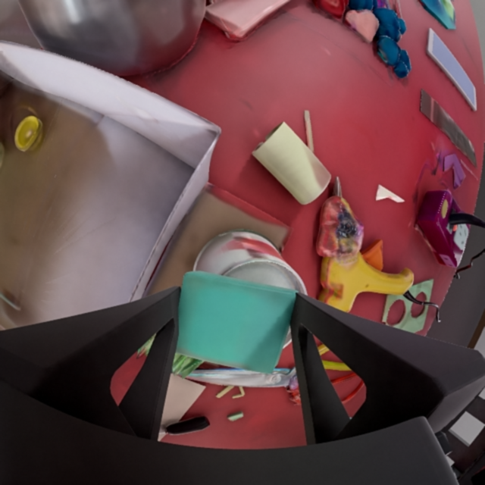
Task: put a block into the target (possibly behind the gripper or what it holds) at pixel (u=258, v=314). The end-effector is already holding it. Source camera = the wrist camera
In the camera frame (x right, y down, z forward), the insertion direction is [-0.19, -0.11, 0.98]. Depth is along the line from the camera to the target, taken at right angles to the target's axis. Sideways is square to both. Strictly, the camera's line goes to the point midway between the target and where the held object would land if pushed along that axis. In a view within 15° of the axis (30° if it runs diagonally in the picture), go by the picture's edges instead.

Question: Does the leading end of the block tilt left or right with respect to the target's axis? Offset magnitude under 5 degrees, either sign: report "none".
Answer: Right

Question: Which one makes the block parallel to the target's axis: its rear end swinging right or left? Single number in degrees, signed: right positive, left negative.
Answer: 8

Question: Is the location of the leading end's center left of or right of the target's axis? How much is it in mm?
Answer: 10.1 mm left

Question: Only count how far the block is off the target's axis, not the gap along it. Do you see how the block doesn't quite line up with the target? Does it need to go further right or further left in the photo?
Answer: It needs to go further right.

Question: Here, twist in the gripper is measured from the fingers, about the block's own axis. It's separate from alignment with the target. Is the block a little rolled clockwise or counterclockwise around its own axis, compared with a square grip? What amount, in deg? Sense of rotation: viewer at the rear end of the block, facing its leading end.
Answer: 9 degrees clockwise

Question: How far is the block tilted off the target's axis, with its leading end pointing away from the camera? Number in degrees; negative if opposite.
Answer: 5
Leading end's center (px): (238, 322)
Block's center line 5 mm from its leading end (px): (238, 327)
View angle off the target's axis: 28 degrees
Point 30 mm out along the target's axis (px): (278, 345)
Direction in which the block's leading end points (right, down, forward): [-0.03, -0.10, 0.99]
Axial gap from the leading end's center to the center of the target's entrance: 6.8 mm
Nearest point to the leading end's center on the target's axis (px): (261, 319)
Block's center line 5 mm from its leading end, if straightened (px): (240, 327)
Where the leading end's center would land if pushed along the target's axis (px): (235, 316)
